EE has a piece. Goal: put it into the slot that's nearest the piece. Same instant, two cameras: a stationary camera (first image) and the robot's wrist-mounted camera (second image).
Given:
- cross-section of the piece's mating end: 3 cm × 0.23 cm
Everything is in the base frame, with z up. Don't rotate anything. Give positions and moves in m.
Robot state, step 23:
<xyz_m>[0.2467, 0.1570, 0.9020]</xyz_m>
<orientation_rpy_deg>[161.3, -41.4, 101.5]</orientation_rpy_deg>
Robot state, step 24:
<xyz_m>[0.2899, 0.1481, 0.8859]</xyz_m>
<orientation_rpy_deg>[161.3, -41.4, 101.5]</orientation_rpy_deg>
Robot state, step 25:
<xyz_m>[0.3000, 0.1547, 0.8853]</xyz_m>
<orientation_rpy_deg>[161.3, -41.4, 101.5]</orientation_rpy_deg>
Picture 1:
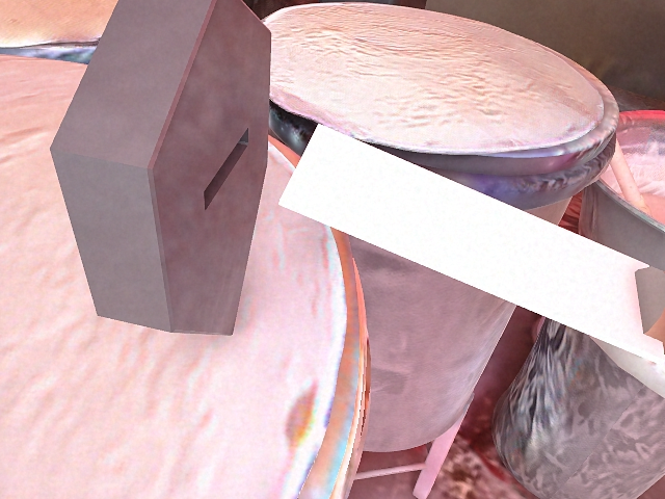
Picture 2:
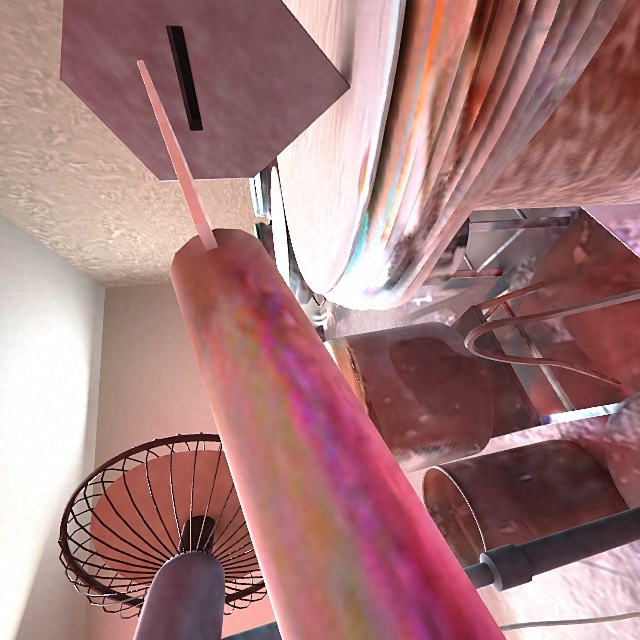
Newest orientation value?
[161.3, -41.4, 101.5]
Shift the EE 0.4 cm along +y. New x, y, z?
[0.3000, 0.1587, 0.8853]
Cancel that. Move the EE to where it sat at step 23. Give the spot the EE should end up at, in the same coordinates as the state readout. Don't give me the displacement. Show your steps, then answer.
Now at [0.3000, 0.1547, 0.8853]
Move by [-0.0533, 0.0023, 0.0167]
x: 0.3000 - 0.0533 = 0.2467
y: 0.1547 + 0.0023 = 0.1570
z: 0.8853 + 0.0167 = 0.9020
=> [0.2467, 0.1570, 0.9020]
